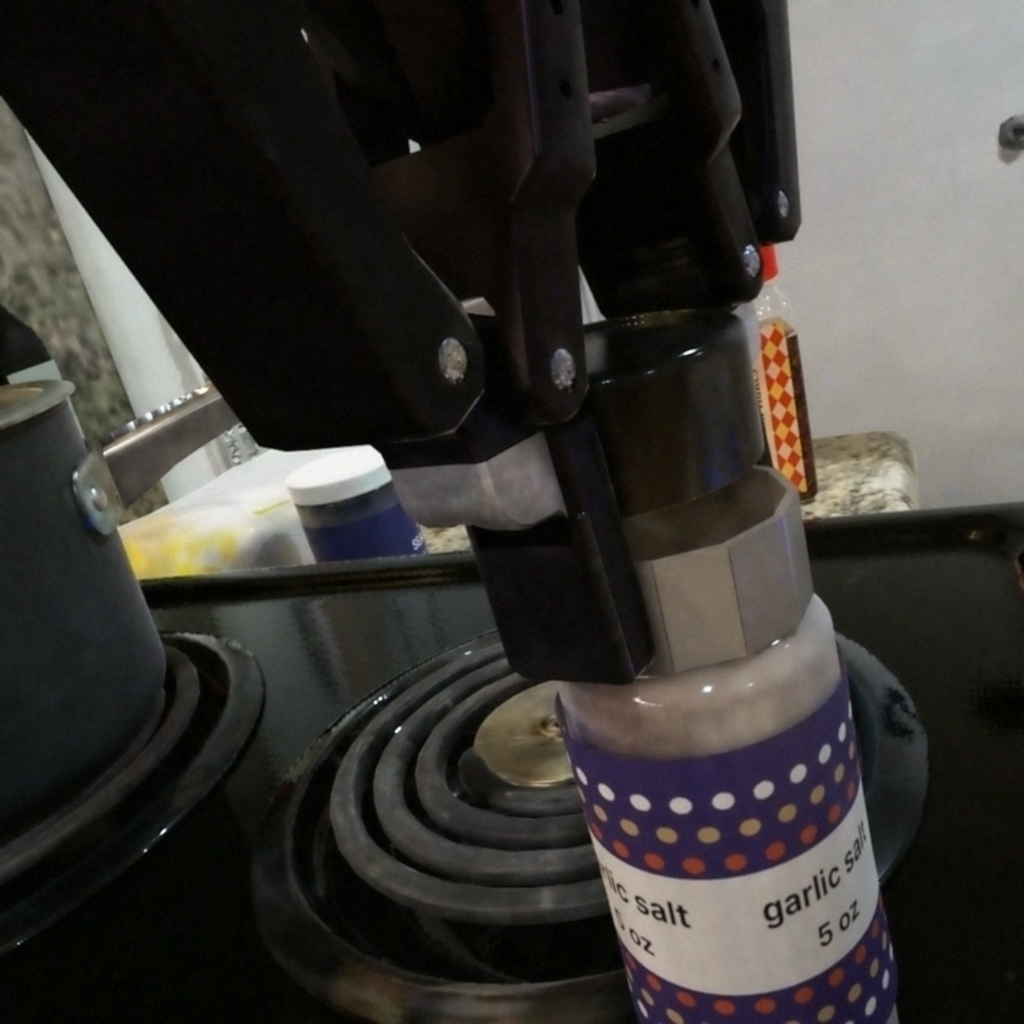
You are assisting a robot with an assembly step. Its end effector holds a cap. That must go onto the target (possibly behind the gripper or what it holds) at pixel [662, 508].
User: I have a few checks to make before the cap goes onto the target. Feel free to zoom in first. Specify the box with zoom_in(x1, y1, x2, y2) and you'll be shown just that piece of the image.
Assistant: zoom_in(280, 180, 790, 690)
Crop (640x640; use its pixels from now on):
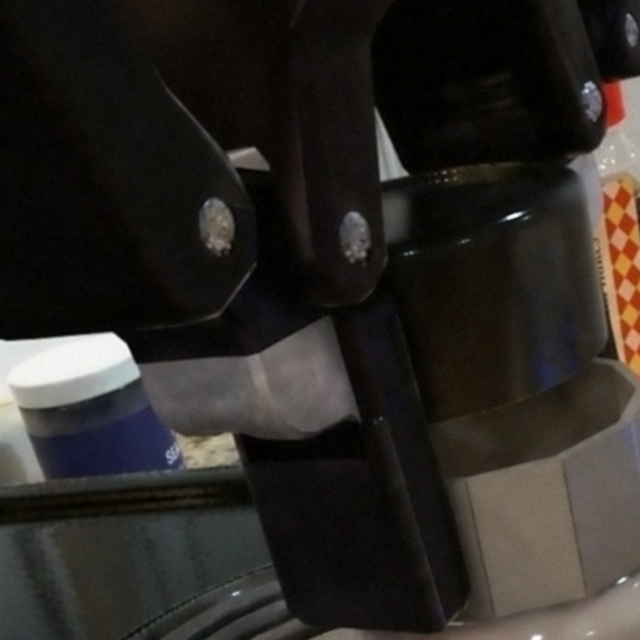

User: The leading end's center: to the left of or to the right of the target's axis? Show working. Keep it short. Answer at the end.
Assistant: Leading end at (423, 370), target at (479, 412)
Gap along the axis ≈ 4.5 mm
Pushed straight on, it lands at (431, 403)
Its miss has a component of 45.3 px to the left
Scale that way ≈ 8.26 px/mm
Offset = 45.3 / 8.26 = 5.5 mm
Final answer: Left

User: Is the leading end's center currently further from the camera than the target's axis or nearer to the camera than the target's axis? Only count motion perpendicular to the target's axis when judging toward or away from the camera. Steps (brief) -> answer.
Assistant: Leading end at (423, 370), target at (479, 412)
Gap along the axis ≈ 4.5 mm
Pushed straight on, it lands at (431, 403)
Its miss has a component of 18.5 px further from the camera
Scale that way ≈ 2.87 px/mm
Offset = 18.5 / 2.87 = 6.4 mm
Final answer: Further

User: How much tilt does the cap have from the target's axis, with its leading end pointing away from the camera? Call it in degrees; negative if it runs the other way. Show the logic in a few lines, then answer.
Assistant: If it were straight, the cap would be seen about 72° from end-on
It's seen about 71° from end-on
Its back end leans 72 - 71 = 1° nearer to the camera, so its leading end points further from the camera
Final answer: 1
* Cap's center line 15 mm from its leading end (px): (399, 254)
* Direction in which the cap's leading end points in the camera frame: [0.23, 0.91, 0.34]
